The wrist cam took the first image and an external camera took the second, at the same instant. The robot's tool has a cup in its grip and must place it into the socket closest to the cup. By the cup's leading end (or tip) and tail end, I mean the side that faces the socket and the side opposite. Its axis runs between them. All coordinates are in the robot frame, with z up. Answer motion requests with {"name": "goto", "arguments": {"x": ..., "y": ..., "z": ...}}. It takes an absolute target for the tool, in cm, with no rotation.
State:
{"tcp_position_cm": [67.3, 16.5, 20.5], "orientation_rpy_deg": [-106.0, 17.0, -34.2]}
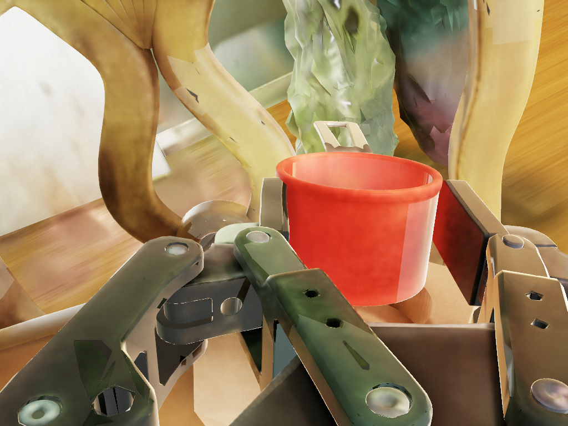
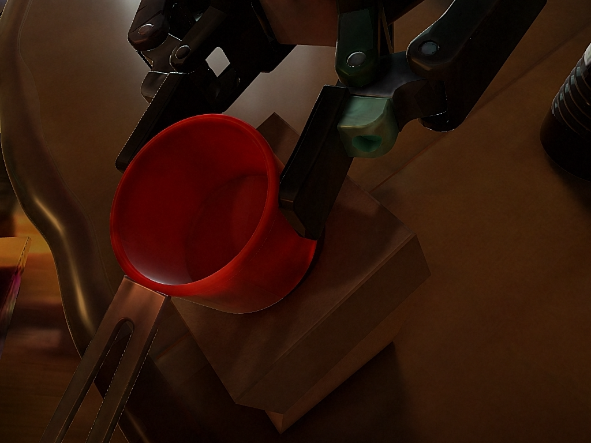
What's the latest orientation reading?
[-106.0, 17.0, -34.2]

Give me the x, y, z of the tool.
[67.3, 16.5, 20.5]
